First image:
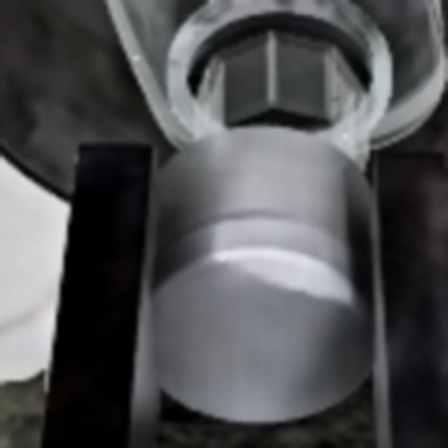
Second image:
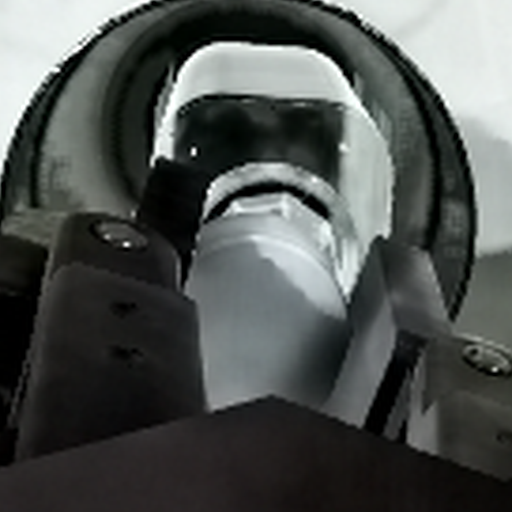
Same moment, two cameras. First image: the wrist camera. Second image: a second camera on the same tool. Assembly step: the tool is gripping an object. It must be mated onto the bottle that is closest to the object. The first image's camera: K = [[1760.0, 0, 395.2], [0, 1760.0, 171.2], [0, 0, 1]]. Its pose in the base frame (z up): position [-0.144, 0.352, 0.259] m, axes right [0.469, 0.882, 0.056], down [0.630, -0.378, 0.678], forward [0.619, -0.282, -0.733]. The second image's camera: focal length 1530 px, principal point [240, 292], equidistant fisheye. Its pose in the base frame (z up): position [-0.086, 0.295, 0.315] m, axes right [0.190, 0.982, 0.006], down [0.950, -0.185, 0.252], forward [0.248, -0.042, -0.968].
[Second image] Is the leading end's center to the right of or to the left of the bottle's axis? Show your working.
Leading end at [248, 303], bottle at [271, 277]
Gap along the axis ≈ 3.4 mm
Pushed straight on, it lands at [248, 296]
Its miss has a component of 23.3 px to the left
Scale that way ≈ 7.84 px/mm
Offset = 23.3 / 7.84 = 3.0 mm
Answer: Left

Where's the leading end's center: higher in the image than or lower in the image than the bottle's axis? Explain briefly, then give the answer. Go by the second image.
Leading end at [248, 303], bottle at [271, 277]
Gap along the axis ≈ 3.4 mm
Pushed straight on, it lands at [248, 296]
Its miss has a component of 19.0 px toward the bottom of the picture
Scale that way ≈ 7.65 px/mm
Offset = 19.0 / 7.65 = 2.5 mm
Answer: Lower

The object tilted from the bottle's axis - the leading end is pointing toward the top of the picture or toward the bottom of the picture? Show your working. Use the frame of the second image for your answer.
Leading end at [248, 303]
10 mm back along its center line: [250, 321]
If it were straight, that would be at [249, 324]
The difference has a component of 3.4 px toward the top of the picture
At about 8.13 px/mm, that's 3.4 / 8.13 = 0.4 mm
Its back end leans asin(0.4 / 10) = 2° that way, so its leading end points toward the bottom of the picture
Answer: Down
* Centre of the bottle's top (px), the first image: [280, 164]
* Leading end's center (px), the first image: [261, 211]
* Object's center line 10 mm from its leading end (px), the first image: [260, 279]
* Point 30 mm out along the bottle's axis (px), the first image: [283, 389]
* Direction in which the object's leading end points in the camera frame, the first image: [-0.05, -0.65, 0.76]
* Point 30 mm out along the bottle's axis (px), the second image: [279, 344]
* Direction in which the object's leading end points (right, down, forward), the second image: [-0.01, -0.21, 0.98]
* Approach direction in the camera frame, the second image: [-0.01, -0.25, 0.97]
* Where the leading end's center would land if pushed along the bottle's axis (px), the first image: [261, 188]
